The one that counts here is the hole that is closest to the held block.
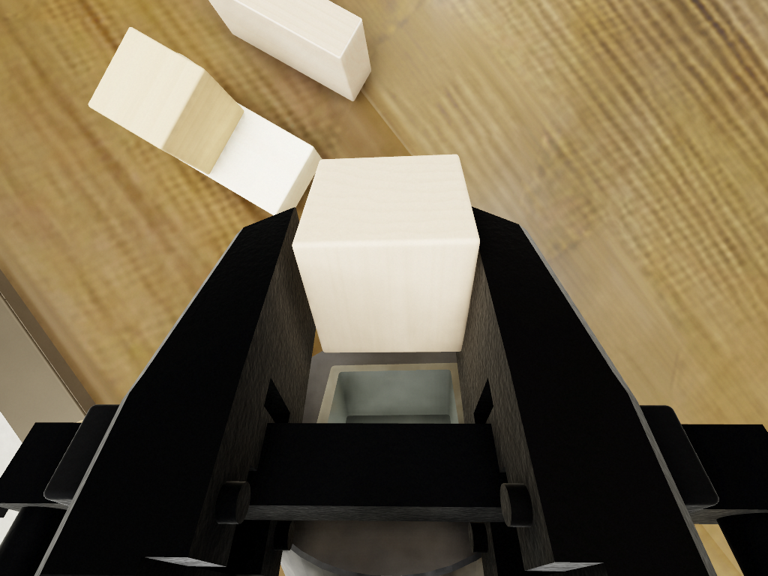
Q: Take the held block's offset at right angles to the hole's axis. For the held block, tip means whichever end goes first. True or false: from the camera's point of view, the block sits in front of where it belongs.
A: False

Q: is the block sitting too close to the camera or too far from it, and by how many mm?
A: too far from the camera, 11.0 mm

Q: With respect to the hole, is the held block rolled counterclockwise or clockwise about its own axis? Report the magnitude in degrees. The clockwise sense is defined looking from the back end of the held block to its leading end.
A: 0 degrees

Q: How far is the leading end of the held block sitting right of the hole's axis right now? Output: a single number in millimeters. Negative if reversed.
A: 2.2

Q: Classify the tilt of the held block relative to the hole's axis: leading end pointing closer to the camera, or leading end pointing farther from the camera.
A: farther

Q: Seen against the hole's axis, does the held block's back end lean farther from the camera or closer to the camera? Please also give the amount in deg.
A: 16 degrees closer

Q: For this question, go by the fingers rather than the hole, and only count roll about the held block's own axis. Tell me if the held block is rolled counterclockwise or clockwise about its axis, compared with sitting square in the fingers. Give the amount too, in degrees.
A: 1 degree clockwise
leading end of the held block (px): [392, 302]
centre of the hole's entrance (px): [392, 414]
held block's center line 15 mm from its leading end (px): [389, 250]
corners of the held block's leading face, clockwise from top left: [338, 262], [449, 260], [462, 353], [322, 354]
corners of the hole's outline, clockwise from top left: [339, 371], [450, 369], [466, 473], [315, 473]
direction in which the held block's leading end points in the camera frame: [0.05, 0.71, 0.71]
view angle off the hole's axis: 42 degrees
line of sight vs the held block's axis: 43 degrees
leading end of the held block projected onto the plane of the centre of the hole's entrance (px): [398, 380]
